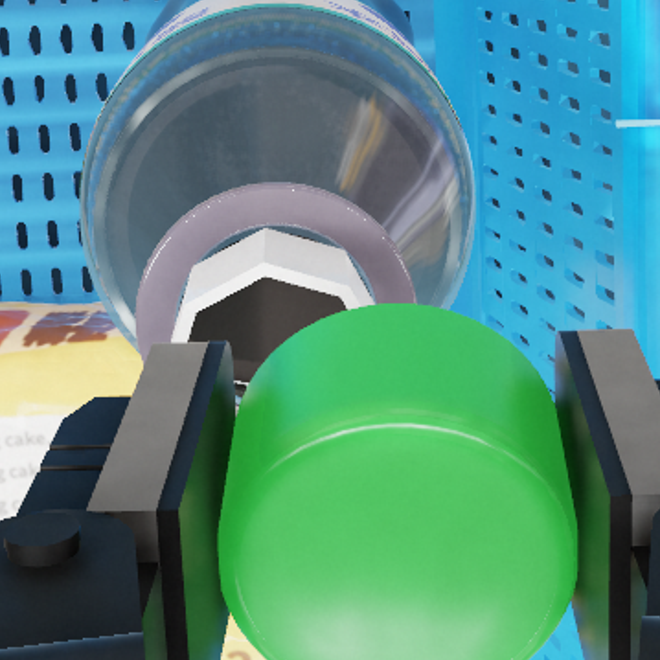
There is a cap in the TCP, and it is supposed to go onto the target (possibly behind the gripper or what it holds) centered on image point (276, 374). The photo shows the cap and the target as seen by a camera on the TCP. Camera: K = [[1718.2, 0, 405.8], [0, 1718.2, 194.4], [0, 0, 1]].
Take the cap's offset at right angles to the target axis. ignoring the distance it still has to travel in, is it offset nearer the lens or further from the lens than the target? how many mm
nearer the lens, 1.6 mm

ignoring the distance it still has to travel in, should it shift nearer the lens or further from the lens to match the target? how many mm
further from the lens, 1.6 mm

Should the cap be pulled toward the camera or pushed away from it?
pushed

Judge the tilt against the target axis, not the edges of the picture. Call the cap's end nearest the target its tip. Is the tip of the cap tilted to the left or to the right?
The tip is tilted to the right.

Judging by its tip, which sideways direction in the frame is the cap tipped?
Right

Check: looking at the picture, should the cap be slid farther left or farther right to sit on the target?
Farther left

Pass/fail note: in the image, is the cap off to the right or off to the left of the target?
Off to the right

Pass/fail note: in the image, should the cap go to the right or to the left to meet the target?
To the left

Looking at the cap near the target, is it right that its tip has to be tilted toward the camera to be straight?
No

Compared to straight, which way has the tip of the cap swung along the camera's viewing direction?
Toward the camera

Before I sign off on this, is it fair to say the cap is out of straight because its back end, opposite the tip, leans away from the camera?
Yes
